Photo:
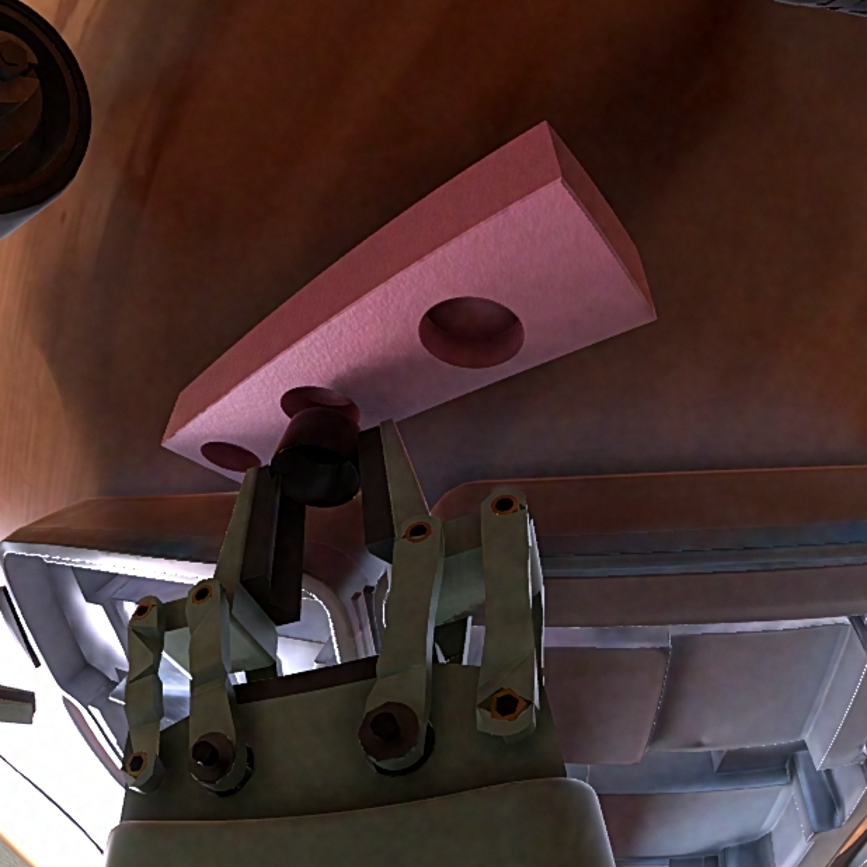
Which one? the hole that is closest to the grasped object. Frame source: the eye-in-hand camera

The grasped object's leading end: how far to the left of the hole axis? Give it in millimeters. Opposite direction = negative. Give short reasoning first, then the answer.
Leading end at (326, 434), hole at (320, 410)
Gap along the axis ≈ 10.8 mm
Pushed straight in, it lands at (332, 407)
Its miss has a component of 11.0 px right
Scale that way ≈ 2.93 px/mm
Offset = 11.0 / 2.93 = 3.8 mm
=> -3.8
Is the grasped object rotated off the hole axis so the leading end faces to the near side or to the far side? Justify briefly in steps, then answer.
Leading end at (326, 434)
10 mm back along its center line: (320, 455)
If it were straight, that would be at (320, 461)
The difference has a component of 3.9 px to the near side
At about 1.4 px/mm, that's 3.9 / 1.4 = 2.8 mm
Its rear end leans asin(2.8 / 10) = 16° that way, so its leading end points to the far side
=> far side
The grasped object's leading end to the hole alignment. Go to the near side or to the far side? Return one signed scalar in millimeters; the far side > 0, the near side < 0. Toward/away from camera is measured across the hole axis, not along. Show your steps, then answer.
Leading end at (326, 434), hole at (320, 410)
Gap along the axis ≈ 10.8 mm
Pushed straight in, it lands at (332, 407)
Its miss has a component of 5.8 px to the near side
Scale that way ≈ 1.55 px/mm
Offset = 5.8 / 1.55 = 3.7 mm
=> 3.7
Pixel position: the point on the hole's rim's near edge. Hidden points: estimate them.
(324, 387)
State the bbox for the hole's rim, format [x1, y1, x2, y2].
[280, 386, 360, 431]
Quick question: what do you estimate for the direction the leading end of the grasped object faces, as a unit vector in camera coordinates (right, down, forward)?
[0.16, -0.75, 0.64]
